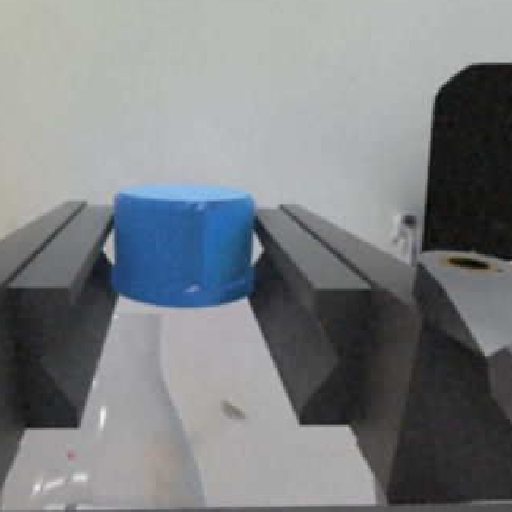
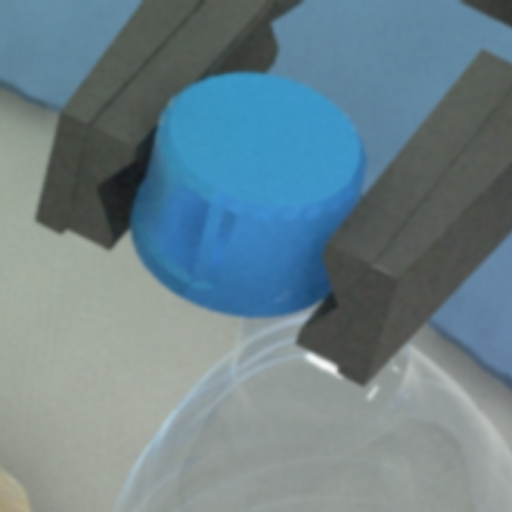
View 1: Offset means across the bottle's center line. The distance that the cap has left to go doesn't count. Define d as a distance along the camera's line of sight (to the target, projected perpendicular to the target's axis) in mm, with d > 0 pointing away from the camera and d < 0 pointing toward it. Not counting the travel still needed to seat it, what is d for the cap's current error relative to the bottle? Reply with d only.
-7.2
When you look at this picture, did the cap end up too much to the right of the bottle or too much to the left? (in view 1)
right
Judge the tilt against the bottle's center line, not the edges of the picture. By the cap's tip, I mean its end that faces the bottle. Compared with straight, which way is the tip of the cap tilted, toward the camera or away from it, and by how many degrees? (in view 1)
Away from the camera, 19°
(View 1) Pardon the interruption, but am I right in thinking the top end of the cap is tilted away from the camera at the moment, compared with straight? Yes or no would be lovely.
No
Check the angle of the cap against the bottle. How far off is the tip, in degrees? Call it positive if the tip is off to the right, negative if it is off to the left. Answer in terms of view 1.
+4°
